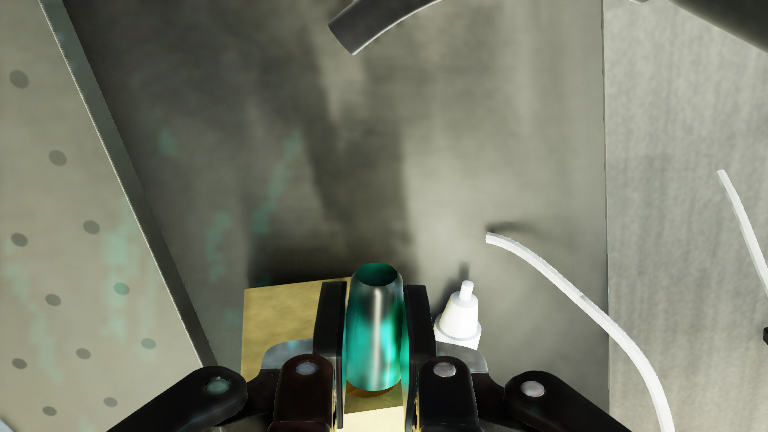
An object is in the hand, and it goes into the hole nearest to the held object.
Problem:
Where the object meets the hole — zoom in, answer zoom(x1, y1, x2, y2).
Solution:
zoom(280, 240, 460, 420)
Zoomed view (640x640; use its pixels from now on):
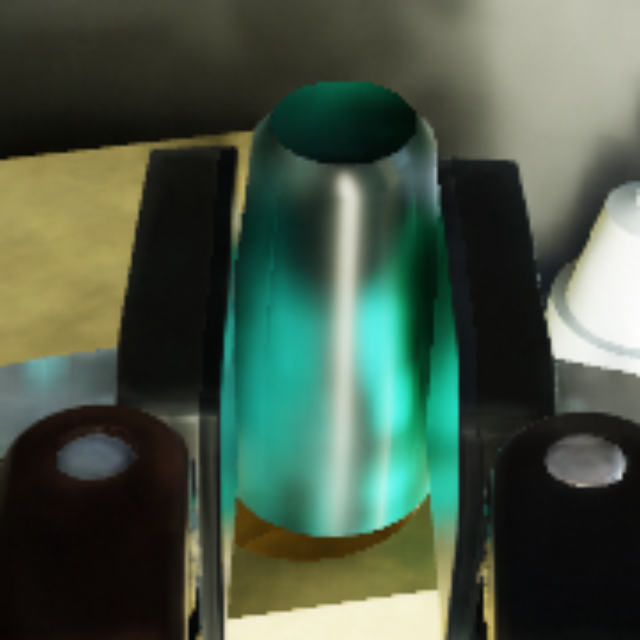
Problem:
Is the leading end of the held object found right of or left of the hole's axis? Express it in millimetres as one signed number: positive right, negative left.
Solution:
1.8
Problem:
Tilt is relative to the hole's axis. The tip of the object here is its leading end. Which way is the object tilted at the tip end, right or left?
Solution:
Left
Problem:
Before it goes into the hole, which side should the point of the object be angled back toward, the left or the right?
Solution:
It should be angled back toward the right.
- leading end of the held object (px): (332, 457)
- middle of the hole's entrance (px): (311, 474)
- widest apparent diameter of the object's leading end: 214 px
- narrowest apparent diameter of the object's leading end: 152 px
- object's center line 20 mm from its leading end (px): (332, 267)
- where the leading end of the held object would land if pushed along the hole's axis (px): (333, 473)
